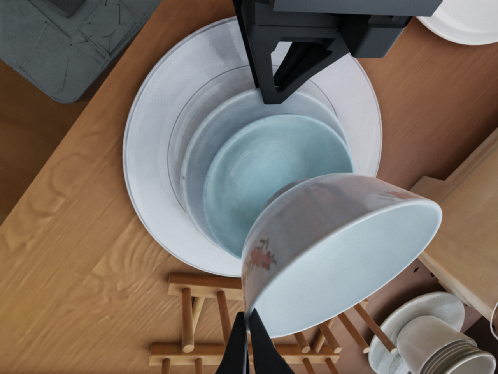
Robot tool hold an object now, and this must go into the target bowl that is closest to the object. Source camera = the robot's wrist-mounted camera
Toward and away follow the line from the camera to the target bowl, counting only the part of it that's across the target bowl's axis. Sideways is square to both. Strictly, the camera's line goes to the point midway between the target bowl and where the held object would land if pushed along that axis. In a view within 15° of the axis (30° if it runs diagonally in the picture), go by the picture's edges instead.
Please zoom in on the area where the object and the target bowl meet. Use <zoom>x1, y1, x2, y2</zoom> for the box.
<zoom>120, 40, 420, 340</zoom>
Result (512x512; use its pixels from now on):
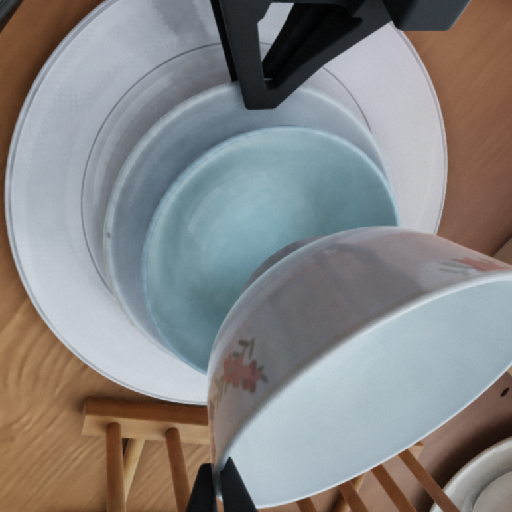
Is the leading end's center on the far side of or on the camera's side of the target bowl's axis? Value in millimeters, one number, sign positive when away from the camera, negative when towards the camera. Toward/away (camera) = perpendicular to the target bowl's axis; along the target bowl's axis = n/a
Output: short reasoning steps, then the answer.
Leading end at x=296, y=285, target bowl at x=279, y=266
Gap along the axis ≈ 11.7 mm
Pushed straight in, it lands at x=285, y=274
Its miss has a component of 9.2 px away from the camera
Scale that way ≈ 2.02 px/mm
Offset = 9.2 / 2.02 = 4.6 mm
Answer: 4.6
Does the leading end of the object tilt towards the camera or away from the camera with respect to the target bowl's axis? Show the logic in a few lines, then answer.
If it were straight, the object would be seen about 34° from end-on
It's seen about 57° from end-on
Its rear end leans 57 - 34 = 23° away from the camera, so its leading end points towards the camera
Answer: Towards
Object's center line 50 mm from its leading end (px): x=371, y=391
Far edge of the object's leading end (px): x=320, y=307
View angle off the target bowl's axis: 31 degrees
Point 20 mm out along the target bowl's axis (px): x=298, y=286
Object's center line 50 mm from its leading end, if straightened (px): x=361, y=354
